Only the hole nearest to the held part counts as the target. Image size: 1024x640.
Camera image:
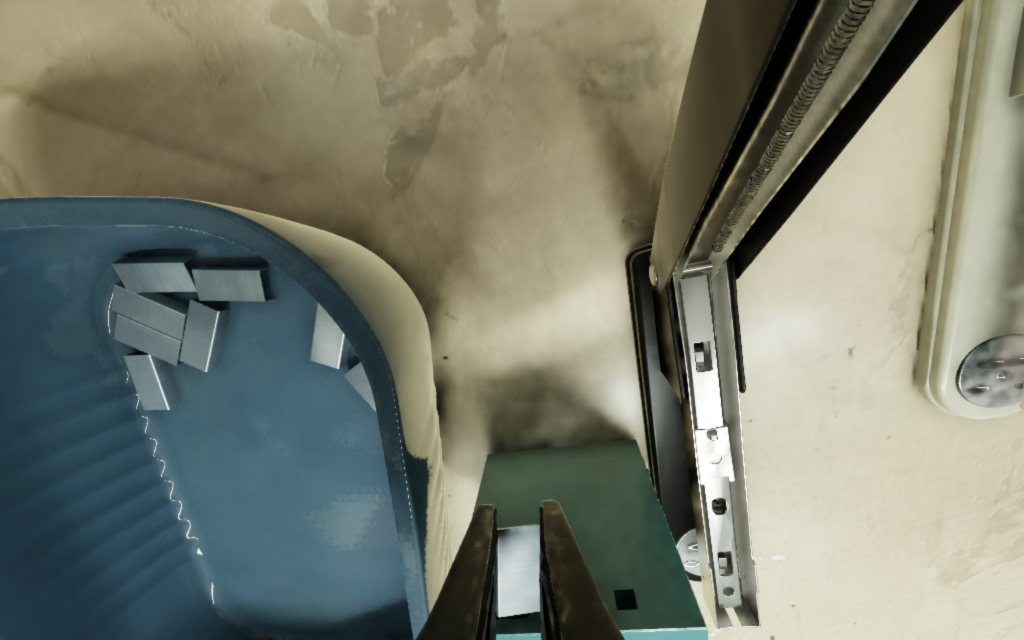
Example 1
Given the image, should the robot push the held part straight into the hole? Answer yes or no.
No. Tilt the held part's back end 10.3 deg left, pivoting on its leading end. Twist it 13.8 deg clockwise, as seen from its back end. Move the held part 4 mm left and 3 mm away from the camera. Then push it straight in.
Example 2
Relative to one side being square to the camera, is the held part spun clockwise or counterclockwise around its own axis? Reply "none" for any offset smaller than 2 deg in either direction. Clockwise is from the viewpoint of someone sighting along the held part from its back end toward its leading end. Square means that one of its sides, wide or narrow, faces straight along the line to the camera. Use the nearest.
Counterclockwise
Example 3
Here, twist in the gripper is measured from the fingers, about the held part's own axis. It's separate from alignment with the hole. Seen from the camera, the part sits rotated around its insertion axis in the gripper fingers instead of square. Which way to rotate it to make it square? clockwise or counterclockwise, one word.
clockwise
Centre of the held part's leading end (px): (519, 602)
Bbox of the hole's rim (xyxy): [476, 590, 530, 620]
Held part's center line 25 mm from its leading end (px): (519, 522)
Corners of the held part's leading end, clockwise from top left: (494, 595), (541, 588), (546, 610), (496, 617)
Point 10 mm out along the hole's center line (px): (496, 577)
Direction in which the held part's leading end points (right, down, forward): [0.01, 0.97, 0.24]
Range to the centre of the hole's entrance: 12.9 cm
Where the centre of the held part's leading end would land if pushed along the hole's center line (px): (521, 611)
